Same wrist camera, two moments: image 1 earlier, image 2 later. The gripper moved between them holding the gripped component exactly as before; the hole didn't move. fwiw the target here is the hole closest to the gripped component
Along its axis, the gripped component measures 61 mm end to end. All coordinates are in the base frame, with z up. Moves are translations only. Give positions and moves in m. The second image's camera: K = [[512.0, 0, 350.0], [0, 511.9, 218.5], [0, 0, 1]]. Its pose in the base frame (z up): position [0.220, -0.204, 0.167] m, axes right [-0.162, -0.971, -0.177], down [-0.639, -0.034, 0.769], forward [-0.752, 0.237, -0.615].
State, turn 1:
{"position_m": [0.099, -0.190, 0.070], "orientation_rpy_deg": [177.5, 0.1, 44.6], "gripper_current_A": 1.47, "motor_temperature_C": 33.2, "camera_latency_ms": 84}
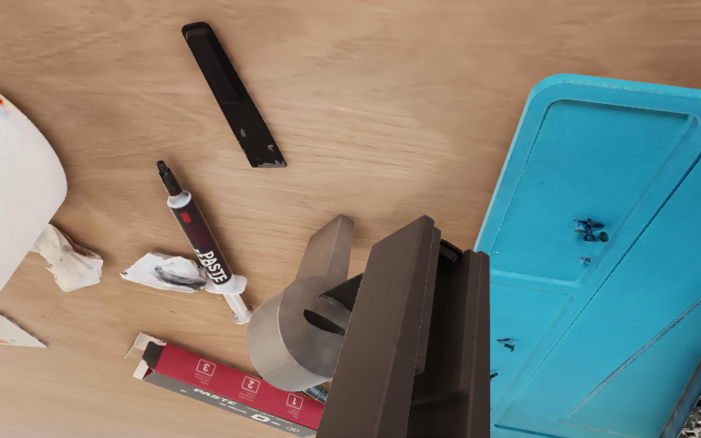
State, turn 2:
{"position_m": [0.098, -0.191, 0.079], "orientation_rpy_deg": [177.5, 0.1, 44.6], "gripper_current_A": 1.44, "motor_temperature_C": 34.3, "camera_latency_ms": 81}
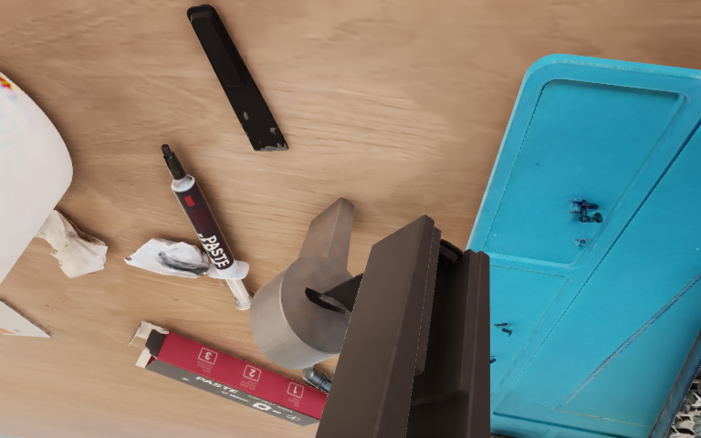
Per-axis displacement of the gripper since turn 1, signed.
[-0.001, -0.001, 0.009]
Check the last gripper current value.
1.44 A
